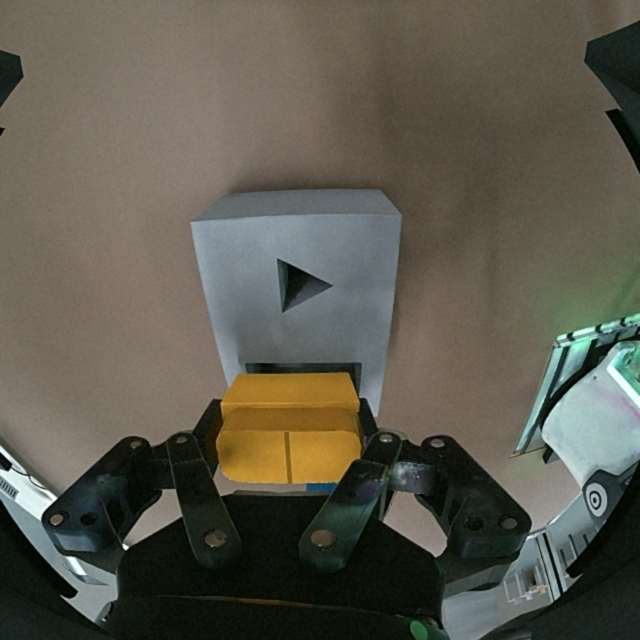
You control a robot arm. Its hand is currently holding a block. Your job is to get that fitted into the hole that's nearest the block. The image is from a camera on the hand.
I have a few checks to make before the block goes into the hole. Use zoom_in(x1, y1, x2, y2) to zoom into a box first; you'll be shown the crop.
zoom_in(210, 340, 430, 560)
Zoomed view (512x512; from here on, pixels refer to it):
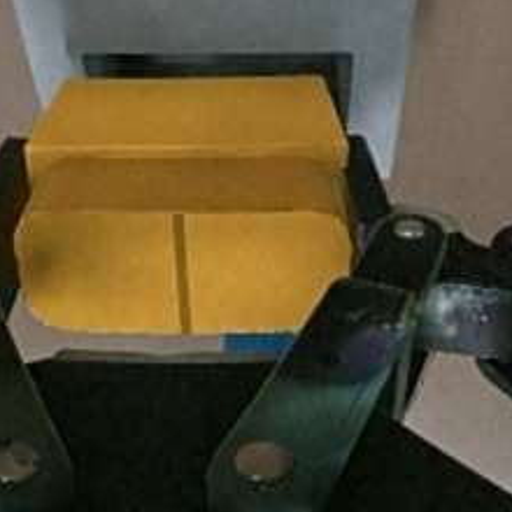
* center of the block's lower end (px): (194, 138)
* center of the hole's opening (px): (219, 104)
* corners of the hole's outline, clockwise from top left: (80, 53), (354, 51), (345, 147), (102, 147)
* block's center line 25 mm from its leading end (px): (189, 188)
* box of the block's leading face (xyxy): [62, 74, 324, 194]
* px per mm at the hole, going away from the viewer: 2.8
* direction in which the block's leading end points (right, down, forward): [-0.04, -0.20, 0.98]
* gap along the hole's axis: 10 mm
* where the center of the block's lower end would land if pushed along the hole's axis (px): (197, 107)
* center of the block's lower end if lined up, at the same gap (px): (217, 135)
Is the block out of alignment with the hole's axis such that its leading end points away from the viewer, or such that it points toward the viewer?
away
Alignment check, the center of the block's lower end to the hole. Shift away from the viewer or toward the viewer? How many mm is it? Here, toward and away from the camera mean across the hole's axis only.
2 mm toward
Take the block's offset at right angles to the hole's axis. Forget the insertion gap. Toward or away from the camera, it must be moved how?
Toward the camera
